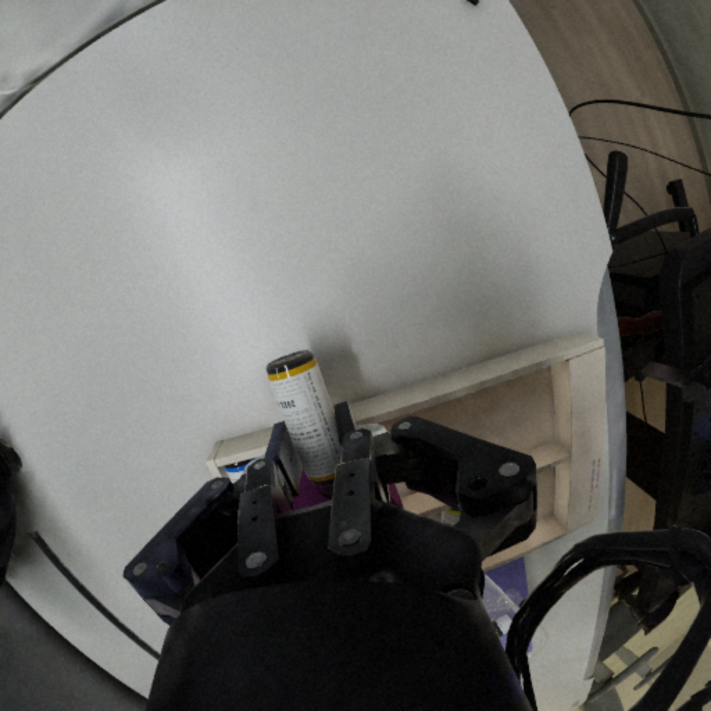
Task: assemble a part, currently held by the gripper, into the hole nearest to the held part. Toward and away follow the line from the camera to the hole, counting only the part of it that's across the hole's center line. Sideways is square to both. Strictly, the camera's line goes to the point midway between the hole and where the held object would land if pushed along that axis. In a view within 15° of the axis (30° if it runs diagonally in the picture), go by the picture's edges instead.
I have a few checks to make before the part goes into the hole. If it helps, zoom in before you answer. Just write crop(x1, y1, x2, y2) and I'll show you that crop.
crop(210, 270, 470, 530)
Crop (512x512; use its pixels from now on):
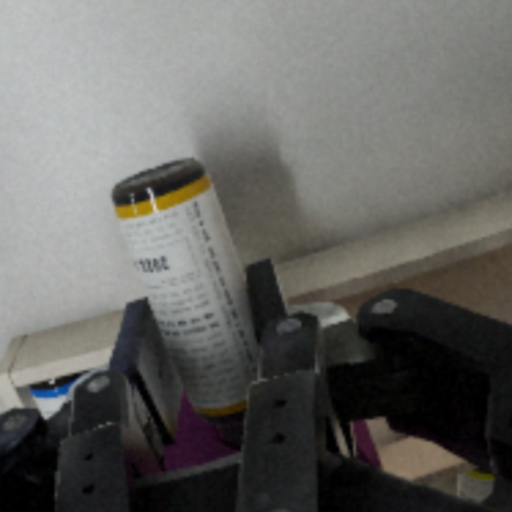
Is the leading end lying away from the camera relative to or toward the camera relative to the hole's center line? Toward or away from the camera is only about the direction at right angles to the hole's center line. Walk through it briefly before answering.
Leading end at (249, 424), hole at (255, 414)
Gap along the axis ≈ 5.3 mm
Pushed straight in, it lands at (254, 436)
Its miss has a component of 19.3 px toward the camera
Scale that way ≈ 2.82 px/mm
Offset = 19.3 / 2.82 = 6.8 mm
Answer: Toward
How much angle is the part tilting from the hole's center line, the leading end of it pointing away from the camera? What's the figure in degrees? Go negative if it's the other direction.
-21
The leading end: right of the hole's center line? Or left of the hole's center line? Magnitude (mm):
Left, 2.7 mm
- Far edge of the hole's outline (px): (242, 384)
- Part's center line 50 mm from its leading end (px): (182, 250)
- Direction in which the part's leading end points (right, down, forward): [0.30, 0.94, 0.19]
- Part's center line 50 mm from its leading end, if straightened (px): (187, 285)
